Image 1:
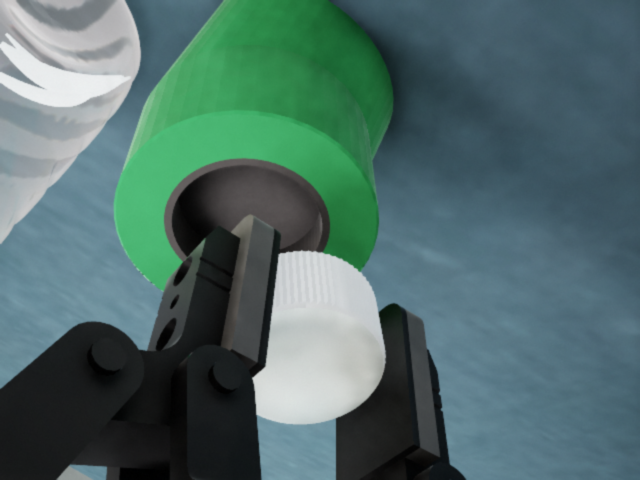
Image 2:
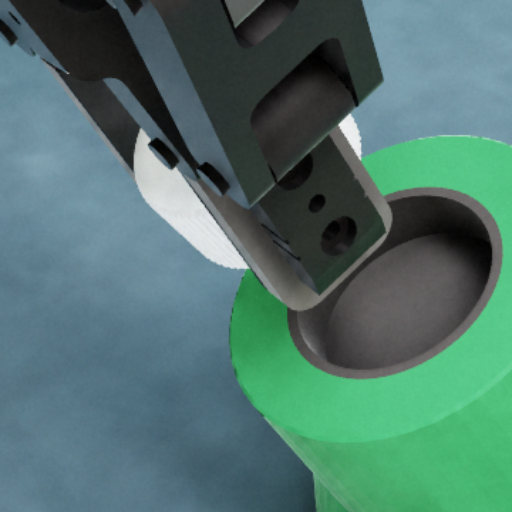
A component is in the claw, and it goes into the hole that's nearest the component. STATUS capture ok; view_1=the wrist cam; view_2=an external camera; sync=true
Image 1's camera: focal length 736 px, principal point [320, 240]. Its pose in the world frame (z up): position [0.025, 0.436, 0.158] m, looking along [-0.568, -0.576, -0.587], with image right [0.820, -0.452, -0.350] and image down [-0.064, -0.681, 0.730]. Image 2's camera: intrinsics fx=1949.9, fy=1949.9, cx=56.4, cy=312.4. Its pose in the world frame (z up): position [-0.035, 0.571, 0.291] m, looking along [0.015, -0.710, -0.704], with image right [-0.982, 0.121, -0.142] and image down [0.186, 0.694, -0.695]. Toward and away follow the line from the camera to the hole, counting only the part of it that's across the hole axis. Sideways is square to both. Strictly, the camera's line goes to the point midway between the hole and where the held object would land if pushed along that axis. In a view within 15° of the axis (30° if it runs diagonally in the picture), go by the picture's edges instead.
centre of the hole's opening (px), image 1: [247, 227]
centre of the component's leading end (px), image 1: [300, 312]
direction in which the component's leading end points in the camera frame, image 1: [-0.07, -0.55, 0.83]
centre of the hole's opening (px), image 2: [391, 280]
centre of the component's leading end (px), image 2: [273, 181]
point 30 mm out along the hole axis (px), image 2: [309, 170]
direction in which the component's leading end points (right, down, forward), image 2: [0.60, 0.46, 0.65]
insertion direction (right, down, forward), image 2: [0.53, 0.56, 0.64]
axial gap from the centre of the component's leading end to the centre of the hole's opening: 0.0219 m
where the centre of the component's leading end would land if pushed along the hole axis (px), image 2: [333, 259]
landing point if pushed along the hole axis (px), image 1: [300, 246]
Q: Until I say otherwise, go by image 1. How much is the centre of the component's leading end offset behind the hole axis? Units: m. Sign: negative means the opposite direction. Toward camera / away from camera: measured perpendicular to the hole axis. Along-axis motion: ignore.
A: 0.0050
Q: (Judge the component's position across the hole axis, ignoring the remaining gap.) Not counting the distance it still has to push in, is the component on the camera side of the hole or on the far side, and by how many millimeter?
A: On the far side, 5.0 mm.
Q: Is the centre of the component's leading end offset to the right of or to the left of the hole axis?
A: right
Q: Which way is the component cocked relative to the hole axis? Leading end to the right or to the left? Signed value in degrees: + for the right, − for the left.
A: -3
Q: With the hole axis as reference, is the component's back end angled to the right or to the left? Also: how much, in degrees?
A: 3 degrees right
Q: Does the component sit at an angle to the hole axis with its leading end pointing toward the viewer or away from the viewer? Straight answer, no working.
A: away
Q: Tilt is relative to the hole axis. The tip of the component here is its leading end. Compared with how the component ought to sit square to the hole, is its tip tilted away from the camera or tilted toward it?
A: Away from the camera
